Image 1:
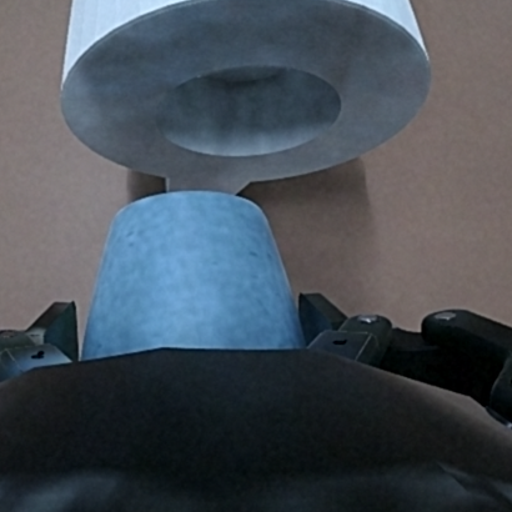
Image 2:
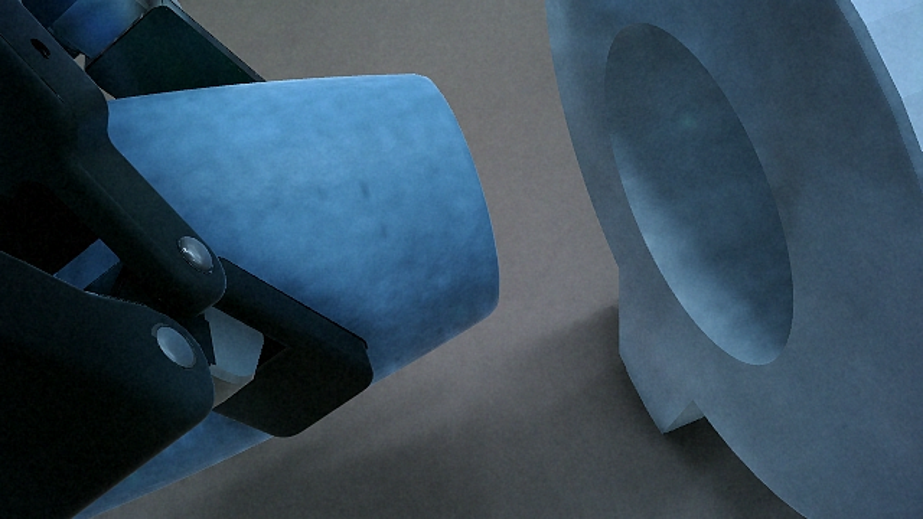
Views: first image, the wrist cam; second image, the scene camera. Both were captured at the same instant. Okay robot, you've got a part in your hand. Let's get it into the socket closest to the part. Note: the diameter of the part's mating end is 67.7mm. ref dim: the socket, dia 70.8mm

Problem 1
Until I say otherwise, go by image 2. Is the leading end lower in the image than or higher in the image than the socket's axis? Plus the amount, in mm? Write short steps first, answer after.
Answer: Leading end at [457, 195], socket at [684, 198]
Gap along the axis ≈ 40.4 mm
Pushed straight in, it lands at [629, 128]
Its miss has a component of 84.8 px up in the image
Scale that way ≈ 4.8 px/mm
Offset = 84.8 / 4.8 = 17.7 mm
Answer: 17.7 mm higher
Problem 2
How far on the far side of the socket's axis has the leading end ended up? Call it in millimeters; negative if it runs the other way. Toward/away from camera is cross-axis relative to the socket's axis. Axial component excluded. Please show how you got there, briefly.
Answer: Image 2: leading end at [457, 195], socket at [684, 198]
Image 1: leading end at [188, 223], socket at [248, 118]
Let g be the gap along the axis, d the offset away from image 2's camera, and s the offset downward in image 2
s ≈ -17.7 mm
In image 2 it looks 42.9 mm out along the axis: 0.94 g + 0.35 d + 0.02 s = 42.9
In image 1 it looks -23.3 mm across the axis (right is positive): -0.76 d + 0.65 s = -23.3
Solving: g = 40.2 mm, d = 15.5 mm
Answer: 15.5
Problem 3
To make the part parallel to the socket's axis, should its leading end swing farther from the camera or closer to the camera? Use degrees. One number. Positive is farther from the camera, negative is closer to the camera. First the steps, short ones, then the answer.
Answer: If it were straight, the part would be seen about 84° from end-on
It's seen about 79° from end-on
Its back end leans 84 - 79 = 5° closer to the camera, so its leading end points farther from the camera
Answer: -5
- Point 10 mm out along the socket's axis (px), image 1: [250, 141]
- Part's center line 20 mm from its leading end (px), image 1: [190, 278]
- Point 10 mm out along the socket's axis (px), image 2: [638, 216]
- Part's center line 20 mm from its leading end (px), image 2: [367, 222]
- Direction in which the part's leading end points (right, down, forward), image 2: [0.94, -0.30, 0.18]
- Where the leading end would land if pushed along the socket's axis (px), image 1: [186, 119]
